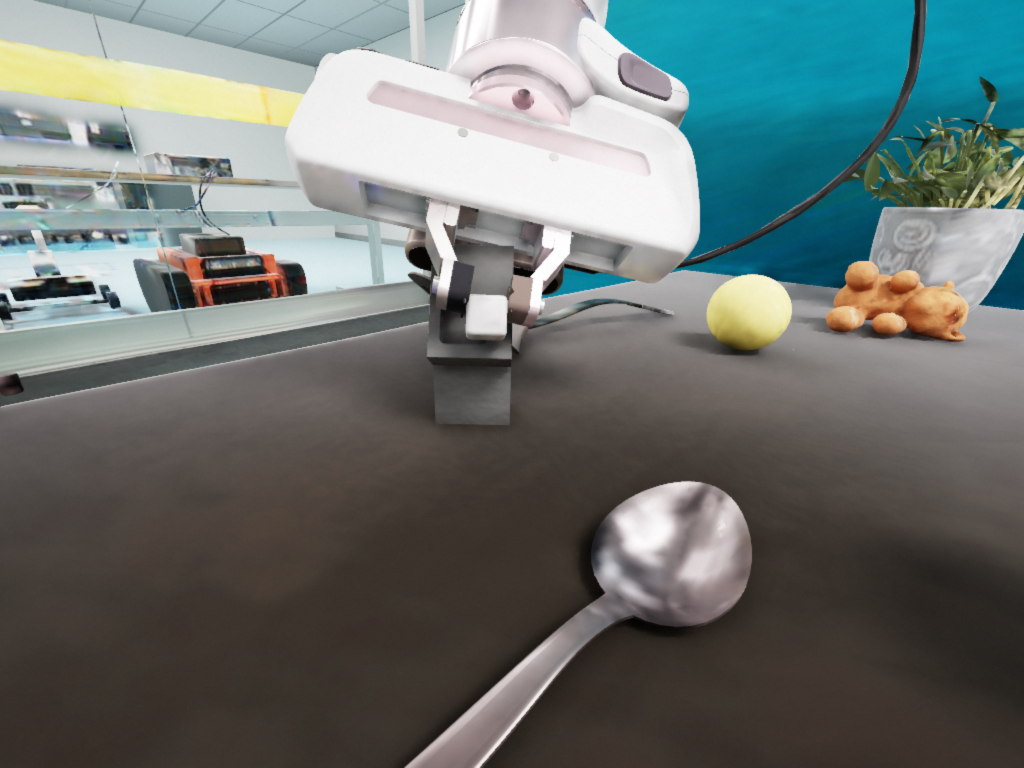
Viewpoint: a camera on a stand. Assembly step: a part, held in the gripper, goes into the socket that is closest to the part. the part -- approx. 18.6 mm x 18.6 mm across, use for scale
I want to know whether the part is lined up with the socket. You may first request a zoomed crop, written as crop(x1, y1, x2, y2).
crop(410, 260, 550, 400)
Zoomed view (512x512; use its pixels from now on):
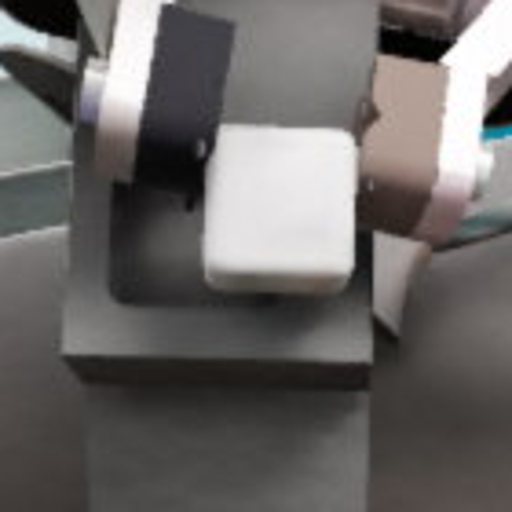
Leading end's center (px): (276, 226)
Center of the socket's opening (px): (196, 222)
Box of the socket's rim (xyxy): [106, 137, 286, 309]
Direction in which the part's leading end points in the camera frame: [-0.09, 0.04, 1.00]
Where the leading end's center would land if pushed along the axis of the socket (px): (278, 234)
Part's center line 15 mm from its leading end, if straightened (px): (271, 190)
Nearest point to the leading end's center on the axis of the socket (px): (194, 214)
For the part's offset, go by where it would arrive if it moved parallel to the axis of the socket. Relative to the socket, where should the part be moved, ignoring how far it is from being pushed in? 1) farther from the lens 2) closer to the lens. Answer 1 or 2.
1
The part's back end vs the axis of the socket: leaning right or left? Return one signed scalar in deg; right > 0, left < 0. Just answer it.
3
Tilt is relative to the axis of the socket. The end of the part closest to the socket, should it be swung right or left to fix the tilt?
It should be swung right.
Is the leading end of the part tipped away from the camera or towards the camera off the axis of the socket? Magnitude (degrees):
Away, 8°
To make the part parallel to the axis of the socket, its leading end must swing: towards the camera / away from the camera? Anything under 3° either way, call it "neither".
Towards
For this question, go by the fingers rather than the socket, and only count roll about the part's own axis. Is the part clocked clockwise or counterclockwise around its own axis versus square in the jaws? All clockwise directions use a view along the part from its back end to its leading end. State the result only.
Counterclockwise
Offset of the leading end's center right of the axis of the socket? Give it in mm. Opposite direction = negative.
10.4
